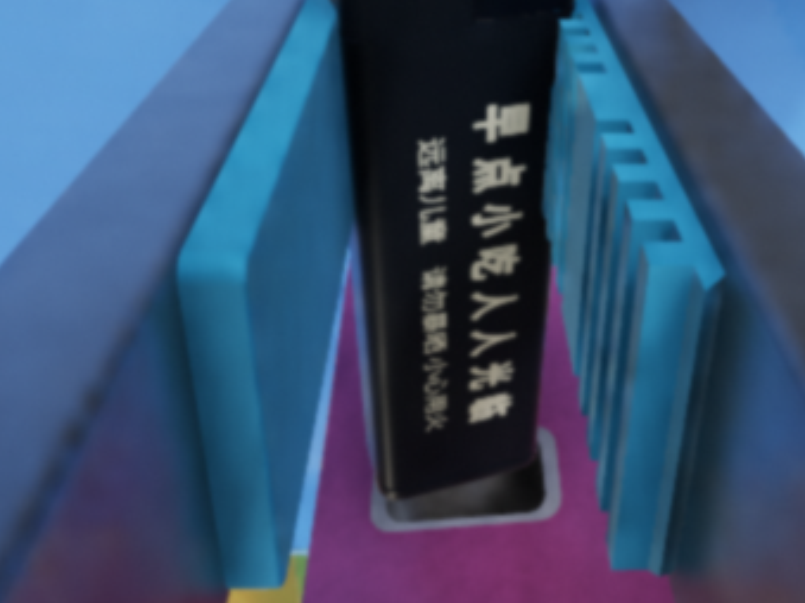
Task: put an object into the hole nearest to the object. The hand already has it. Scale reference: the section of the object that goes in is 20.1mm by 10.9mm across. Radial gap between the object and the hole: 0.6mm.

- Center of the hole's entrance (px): [464, 476]
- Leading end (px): [450, 451]
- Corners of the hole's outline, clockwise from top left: [389, 444], [539, 432], [547, 511], [384, 524]
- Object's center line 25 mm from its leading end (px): [450, 309]
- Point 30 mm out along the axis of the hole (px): [431, 325]
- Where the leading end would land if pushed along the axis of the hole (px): [461, 495]
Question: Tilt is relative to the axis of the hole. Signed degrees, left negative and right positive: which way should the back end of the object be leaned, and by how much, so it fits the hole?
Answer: -8°
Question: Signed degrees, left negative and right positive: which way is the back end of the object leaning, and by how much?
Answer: +8°
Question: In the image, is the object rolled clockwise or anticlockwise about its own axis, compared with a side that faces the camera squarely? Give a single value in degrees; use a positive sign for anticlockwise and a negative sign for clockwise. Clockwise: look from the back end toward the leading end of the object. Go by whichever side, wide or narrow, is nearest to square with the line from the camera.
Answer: 16
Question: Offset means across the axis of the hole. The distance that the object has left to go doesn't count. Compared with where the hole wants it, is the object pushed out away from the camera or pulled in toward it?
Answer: Pulled in
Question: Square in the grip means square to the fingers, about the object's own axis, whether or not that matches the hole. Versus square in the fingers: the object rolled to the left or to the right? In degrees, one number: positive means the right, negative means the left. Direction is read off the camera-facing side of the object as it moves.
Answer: 16
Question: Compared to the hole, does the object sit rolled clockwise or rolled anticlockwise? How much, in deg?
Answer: 16° anticlockwise
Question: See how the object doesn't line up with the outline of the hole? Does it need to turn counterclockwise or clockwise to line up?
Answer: clockwise
